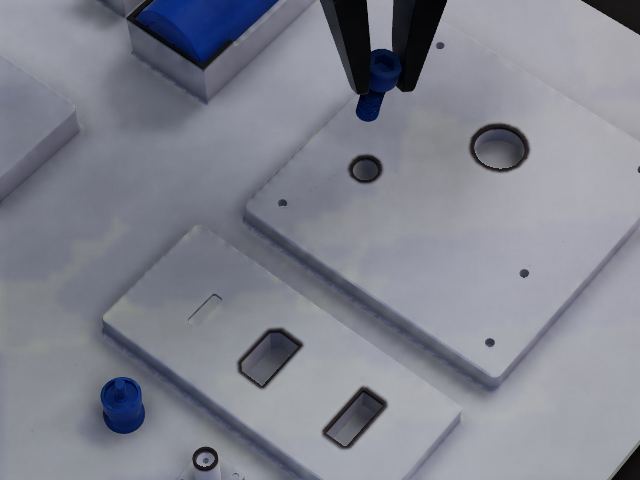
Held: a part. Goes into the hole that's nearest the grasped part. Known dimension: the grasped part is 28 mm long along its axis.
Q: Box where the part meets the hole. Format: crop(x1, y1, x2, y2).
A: crop(300, 70, 470, 240)
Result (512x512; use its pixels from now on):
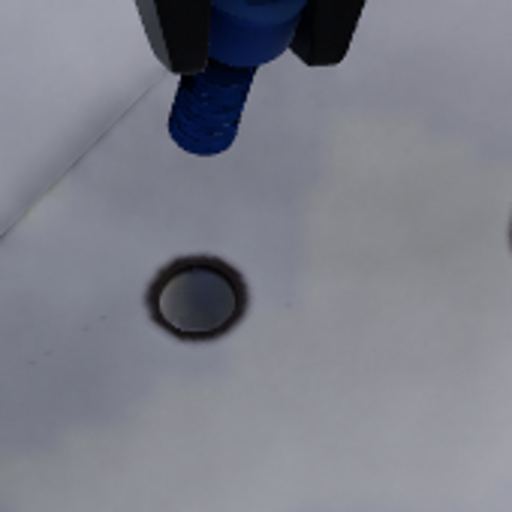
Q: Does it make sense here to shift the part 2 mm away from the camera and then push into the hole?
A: No. That move goes the wrong way. Tilt the part's rear end 11.0 degrees left, pivoting on its bottom. Move the part 2 mm toward the camera. Then guide it straight in.
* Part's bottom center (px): (200, 131)
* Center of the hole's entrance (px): (197, 297)
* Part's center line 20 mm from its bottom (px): (237, 24)
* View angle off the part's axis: 38.6 degrees
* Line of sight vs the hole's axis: 35.1 degrees
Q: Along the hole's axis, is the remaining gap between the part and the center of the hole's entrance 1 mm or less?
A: No
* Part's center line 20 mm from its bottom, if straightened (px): (203, 23)
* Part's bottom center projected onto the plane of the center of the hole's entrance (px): (197, 286)
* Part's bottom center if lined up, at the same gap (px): (200, 142)
